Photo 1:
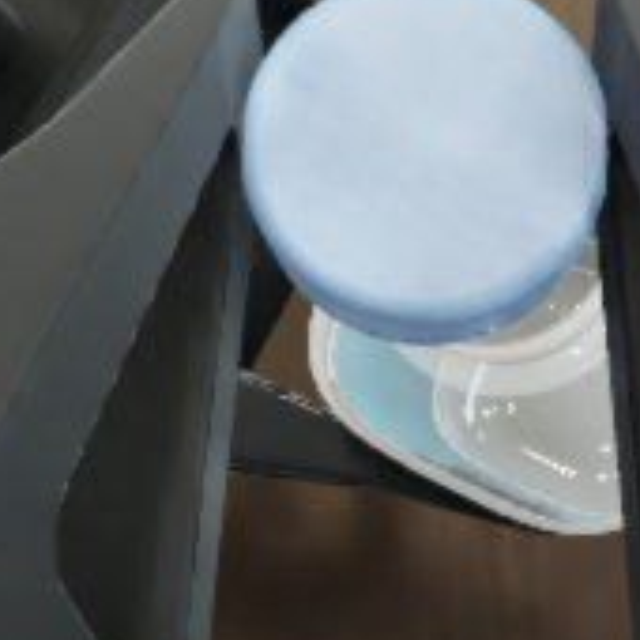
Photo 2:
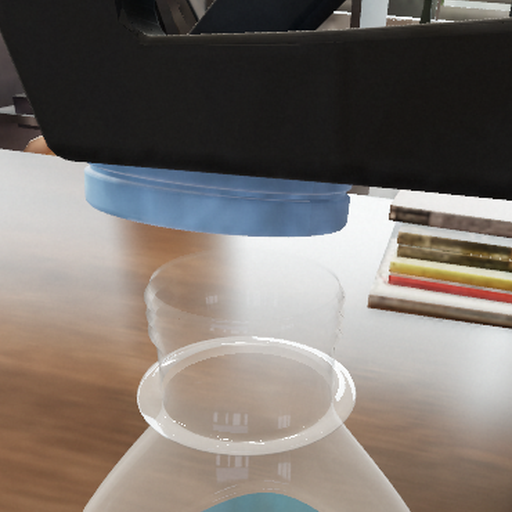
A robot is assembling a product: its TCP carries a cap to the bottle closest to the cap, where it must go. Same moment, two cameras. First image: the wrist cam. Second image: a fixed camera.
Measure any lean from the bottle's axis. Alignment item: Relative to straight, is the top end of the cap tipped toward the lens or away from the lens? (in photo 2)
The top end is tipped 8° away from the lens.
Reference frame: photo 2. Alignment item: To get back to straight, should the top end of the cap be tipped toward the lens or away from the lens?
The top end should be tipped 8° toward the lens.
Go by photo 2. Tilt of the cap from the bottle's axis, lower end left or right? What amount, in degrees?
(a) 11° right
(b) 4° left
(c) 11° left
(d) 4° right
b
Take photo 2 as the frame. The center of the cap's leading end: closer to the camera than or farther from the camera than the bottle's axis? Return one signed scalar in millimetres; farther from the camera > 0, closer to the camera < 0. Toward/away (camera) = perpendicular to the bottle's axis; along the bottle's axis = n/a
-3.0
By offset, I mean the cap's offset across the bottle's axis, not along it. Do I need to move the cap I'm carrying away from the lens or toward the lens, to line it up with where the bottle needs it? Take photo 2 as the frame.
I need to move it away from the lens.
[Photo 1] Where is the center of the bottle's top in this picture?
(487, 220)
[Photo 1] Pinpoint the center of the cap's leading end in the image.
(427, 182)
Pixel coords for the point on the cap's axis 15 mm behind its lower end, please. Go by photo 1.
(424, 138)
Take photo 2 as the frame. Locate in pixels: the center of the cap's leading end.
(220, 212)
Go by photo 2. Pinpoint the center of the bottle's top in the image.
(247, 284)
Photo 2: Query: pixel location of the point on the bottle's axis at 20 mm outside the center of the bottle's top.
(247, 122)
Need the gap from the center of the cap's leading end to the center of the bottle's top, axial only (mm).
10.4 mm
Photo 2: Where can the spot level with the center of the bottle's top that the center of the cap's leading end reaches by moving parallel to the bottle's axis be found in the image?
(222, 292)
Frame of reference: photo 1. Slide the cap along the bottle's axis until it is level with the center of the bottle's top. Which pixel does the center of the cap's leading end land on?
(445, 206)
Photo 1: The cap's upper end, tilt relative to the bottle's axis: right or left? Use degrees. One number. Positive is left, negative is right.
-9
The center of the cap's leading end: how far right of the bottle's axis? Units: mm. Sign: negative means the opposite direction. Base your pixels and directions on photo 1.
-4.1
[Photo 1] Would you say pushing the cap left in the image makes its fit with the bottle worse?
Yes
